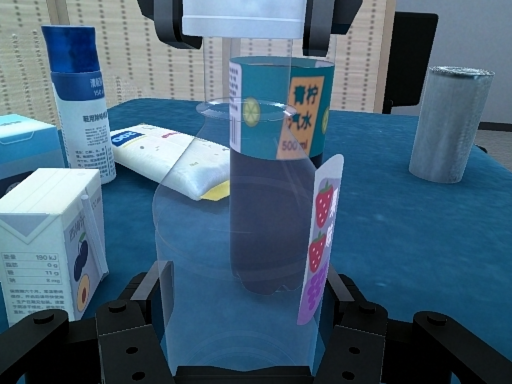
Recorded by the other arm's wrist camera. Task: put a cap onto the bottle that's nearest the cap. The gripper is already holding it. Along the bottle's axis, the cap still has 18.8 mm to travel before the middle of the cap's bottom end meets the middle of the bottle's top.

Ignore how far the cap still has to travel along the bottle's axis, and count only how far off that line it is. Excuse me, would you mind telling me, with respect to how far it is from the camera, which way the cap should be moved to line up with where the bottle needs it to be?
Farther from the camera

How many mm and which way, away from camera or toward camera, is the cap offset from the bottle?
2.2 mm toward the camera.

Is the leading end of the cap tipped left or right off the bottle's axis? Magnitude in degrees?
0 degrees

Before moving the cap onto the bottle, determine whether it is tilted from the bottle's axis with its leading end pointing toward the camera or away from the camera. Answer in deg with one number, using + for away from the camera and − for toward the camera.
-1
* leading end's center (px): (244, 36)
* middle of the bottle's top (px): (246, 104)
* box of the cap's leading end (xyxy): [183, 33, 305, 39]
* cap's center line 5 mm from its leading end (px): (245, 16)
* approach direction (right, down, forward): [-0.04, 0.90, 0.43]
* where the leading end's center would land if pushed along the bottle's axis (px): (243, 105)
